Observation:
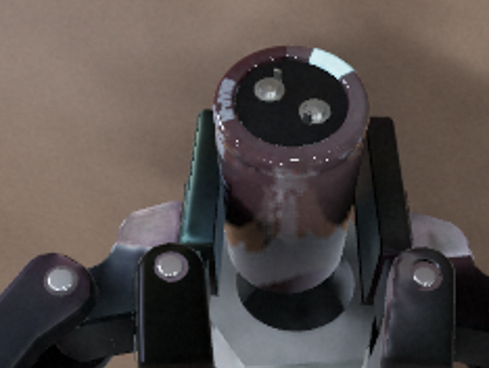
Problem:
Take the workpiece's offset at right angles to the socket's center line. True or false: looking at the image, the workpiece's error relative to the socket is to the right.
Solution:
False

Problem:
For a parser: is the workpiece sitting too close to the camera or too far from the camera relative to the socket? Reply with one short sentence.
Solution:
It is too far from the camera.

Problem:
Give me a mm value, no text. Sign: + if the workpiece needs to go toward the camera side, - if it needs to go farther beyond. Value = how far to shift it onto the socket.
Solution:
5.7

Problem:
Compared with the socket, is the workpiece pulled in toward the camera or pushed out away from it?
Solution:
Pushed out

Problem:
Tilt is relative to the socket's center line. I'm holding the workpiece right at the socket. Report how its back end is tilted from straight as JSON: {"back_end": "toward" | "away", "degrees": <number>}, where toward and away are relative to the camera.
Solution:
{"back_end": "toward", "degrees": 8.4}

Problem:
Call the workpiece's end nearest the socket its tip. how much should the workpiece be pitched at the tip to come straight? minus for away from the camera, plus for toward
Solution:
+8.4°

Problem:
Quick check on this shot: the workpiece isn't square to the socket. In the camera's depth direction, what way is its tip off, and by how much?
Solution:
Away from the camera, 8.4°
